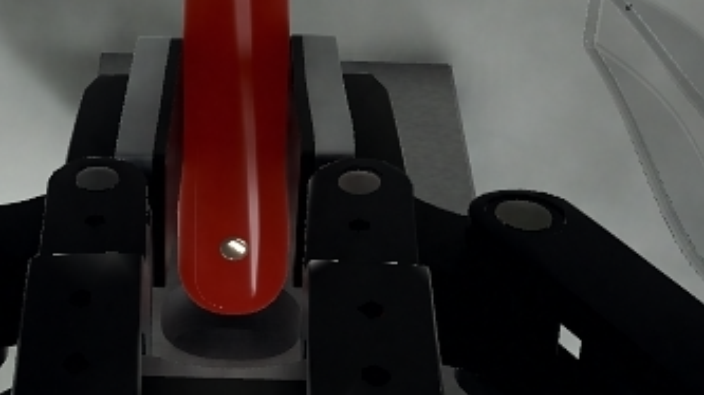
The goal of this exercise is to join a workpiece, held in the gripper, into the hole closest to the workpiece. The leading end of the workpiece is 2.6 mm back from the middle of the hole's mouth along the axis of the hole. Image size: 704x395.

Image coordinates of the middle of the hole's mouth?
[231, 318]
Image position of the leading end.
[232, 306]
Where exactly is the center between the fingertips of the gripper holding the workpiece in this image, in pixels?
[234, 81]
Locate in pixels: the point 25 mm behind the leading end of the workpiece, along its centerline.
[234, 183]
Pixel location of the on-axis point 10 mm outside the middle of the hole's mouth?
[233, 278]
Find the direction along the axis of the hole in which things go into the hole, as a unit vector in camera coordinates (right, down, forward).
[0.02, 0.76, 0.64]
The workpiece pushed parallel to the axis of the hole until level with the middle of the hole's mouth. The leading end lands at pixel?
[231, 316]
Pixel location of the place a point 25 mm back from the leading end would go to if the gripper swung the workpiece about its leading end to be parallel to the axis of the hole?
[238, 200]
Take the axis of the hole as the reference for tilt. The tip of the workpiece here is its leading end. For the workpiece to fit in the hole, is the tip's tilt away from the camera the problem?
No
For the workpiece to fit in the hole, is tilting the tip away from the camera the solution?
Yes
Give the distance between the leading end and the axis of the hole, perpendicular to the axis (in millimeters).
0 mm
